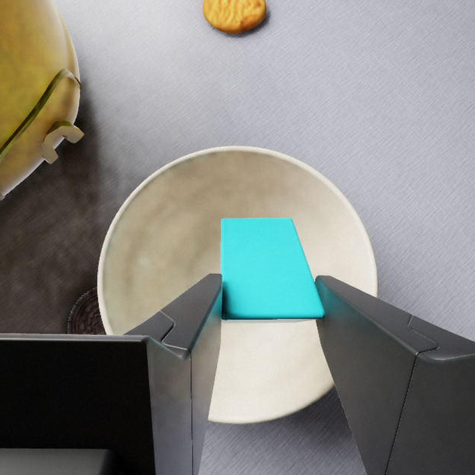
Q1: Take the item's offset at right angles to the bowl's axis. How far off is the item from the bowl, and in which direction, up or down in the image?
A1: 0.9 mm down
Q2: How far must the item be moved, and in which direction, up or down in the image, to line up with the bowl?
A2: 0.9 mm up
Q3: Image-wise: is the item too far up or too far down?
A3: Too far down
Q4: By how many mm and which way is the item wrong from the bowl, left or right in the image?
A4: 7.0 mm right
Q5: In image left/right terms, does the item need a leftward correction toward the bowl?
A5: Yes
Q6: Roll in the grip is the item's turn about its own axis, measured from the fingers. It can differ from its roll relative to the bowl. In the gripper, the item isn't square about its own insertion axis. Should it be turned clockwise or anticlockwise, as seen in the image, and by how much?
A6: clockwise, 2°
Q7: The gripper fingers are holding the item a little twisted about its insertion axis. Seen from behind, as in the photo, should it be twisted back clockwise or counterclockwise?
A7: Clockwise
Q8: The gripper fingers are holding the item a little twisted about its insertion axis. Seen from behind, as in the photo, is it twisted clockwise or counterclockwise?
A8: Counterclockwise
